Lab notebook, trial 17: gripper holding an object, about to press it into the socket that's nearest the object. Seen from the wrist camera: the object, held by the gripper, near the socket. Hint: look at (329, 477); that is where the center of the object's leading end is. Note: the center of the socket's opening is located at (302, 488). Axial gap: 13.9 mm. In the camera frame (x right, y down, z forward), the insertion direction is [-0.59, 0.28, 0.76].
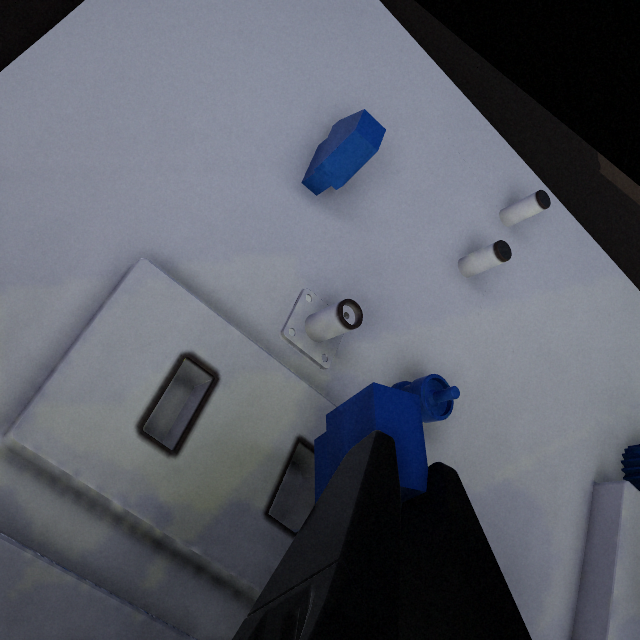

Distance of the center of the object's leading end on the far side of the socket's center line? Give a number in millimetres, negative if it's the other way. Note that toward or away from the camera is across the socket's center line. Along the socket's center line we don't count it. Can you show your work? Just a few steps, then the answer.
Leading end at (329, 477), socket at (302, 488)
Gap along the axis ≈ 13.9 mm
Pushed straight in, it lands at (294, 483)
Its miss has a component of 6.7 px towards the camera
Scale that way ≈ 3.41 px/mm
Offset = 6.7 / 3.41 = 2.0 mm
So: -2.0

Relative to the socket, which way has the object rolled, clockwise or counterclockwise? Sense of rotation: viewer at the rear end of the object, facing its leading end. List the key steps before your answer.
Across its leading end, its midline runs from (328, 442) to (330, 514)
Matched to the socket, that would run from (338, 447) to (319, 510)
So it's rolled about 20° counterclockwise
So: counterclockwise

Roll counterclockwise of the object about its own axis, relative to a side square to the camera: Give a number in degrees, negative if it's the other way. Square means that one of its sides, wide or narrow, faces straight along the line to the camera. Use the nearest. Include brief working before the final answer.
Across its leading end, its midline runs from (328, 442) to (330, 514)
Square to the camera, that would run from (311, 444) to (347, 511)
So it's rolled about 33° clockwise
So: -33

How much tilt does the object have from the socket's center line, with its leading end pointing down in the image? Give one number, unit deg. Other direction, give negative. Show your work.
Leading end at (329, 477)
20 mm back along its center line: (382, 447)
If it were straight, that would be at (389, 467)
The difference has a component of 21.5 px up in the image
At about 5.06 px/mm, that's 21.5 / 5.06 = 4.2 mm
Its rear end leans asin(4.2 / 20) = 12° that way, so its leading end points down in the image
So: 12

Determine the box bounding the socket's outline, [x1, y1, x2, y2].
[269, 442, 328, 531]

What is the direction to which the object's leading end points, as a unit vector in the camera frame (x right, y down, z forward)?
[-0.53, 0.48, 0.70]

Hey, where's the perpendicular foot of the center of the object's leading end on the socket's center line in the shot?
(337, 483)

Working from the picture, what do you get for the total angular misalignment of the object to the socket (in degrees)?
12°
